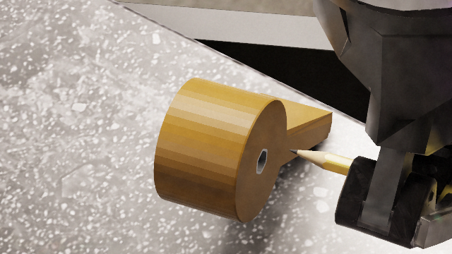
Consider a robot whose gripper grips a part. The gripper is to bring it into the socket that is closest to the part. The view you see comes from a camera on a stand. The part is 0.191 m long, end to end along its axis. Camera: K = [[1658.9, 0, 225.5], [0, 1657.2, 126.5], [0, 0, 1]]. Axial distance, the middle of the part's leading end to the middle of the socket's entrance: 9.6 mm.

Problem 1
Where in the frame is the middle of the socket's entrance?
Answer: (261, 161)

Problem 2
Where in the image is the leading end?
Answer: (289, 150)

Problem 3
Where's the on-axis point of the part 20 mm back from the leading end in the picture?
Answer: (337, 164)

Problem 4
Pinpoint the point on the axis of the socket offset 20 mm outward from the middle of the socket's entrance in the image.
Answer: (309, 174)

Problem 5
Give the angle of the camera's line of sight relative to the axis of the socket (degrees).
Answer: 71.7 degrees

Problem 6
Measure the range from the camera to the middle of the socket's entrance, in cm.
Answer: 64.2 cm

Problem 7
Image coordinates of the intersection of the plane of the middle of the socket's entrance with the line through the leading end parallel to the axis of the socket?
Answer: (266, 143)

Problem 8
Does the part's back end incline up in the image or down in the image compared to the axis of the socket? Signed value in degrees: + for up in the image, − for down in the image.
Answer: -0.7
